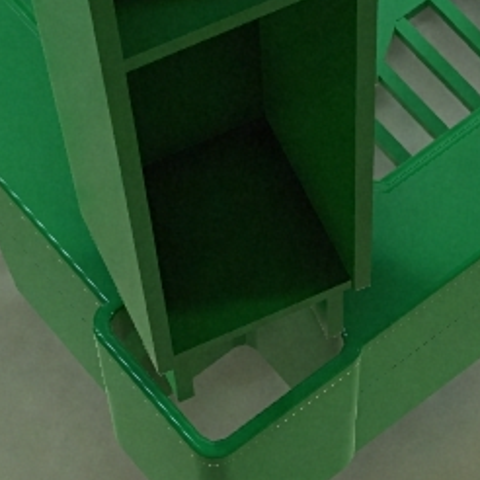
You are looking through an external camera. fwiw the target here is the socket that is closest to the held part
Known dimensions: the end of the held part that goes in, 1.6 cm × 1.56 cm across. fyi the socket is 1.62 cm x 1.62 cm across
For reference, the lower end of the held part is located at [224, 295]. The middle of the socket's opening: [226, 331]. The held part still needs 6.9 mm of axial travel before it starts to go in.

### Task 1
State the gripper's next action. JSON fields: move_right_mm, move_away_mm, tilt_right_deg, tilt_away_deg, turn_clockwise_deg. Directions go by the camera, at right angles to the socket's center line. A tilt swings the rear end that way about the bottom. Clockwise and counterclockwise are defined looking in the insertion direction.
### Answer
{"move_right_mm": 0.0, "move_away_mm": -0.3, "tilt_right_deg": 1, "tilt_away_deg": 0, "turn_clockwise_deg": -14}
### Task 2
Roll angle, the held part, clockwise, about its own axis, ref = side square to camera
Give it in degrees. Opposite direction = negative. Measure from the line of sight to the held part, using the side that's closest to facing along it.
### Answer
-18
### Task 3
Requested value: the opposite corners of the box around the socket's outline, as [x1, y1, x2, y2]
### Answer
[101, 219, 352, 447]
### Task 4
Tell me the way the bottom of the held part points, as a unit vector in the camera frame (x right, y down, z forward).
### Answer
[0.05, 0.36, 0.93]
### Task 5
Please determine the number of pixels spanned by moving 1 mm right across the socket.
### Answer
11.0
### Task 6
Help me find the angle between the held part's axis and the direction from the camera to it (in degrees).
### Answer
26°
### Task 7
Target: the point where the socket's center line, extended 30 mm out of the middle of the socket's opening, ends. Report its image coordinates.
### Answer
[215, 168]
